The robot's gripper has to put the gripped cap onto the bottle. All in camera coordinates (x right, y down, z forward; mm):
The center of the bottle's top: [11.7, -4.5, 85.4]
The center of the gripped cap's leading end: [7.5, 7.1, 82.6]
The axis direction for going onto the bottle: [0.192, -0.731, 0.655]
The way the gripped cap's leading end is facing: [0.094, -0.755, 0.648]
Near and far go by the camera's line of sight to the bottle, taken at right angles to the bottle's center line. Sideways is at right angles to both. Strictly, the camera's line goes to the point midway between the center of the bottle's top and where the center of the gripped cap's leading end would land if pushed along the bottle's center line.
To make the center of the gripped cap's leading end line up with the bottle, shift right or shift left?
right

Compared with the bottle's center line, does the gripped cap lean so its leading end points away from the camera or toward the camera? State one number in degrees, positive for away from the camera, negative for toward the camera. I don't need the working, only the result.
-1.1

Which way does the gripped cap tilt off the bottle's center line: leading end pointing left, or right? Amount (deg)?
5.7° left

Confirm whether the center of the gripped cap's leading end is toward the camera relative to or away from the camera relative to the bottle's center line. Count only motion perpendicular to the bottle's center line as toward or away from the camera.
away
